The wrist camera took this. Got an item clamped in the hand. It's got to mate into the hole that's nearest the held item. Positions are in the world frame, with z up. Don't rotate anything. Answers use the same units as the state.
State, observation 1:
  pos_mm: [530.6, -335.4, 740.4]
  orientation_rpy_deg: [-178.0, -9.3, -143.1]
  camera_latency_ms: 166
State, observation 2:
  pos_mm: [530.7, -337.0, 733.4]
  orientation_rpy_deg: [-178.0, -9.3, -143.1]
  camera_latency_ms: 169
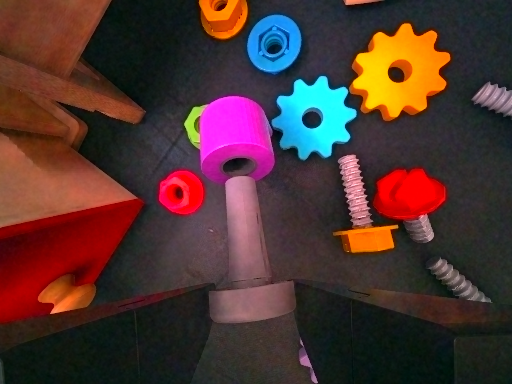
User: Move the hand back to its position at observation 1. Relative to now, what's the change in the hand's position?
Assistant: [-0.1, 1.6, 7.0]
